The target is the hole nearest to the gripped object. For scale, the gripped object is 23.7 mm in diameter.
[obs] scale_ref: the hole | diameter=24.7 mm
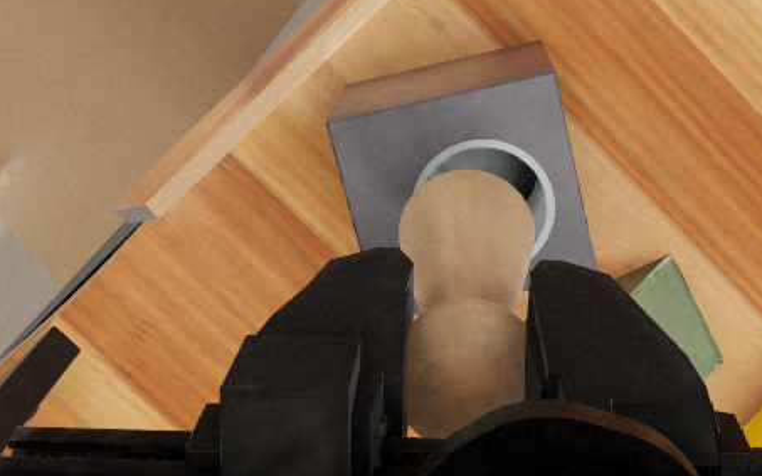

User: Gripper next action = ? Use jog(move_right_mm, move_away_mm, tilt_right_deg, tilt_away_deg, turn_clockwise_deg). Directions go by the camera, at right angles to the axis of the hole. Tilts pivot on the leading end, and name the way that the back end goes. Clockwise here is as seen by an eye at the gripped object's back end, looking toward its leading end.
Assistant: jog(3.2, 2.4, 0, -3, 0)
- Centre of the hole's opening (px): [483, 209]
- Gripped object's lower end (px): [466, 233]
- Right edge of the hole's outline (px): [547, 206]
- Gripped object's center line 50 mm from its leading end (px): [468, 371]
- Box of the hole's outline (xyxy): [419, 147, 546, 269]
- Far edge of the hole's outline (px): [485, 269]
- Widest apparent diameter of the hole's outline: 127 px
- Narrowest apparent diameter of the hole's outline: 121 px
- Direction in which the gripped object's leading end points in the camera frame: [0.03, -0.29, 0.96]
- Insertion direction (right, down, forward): [0.03, -0.24, 0.97]
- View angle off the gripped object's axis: 21 degrees
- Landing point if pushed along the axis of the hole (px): [466, 197]
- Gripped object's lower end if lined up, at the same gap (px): [485, 245]
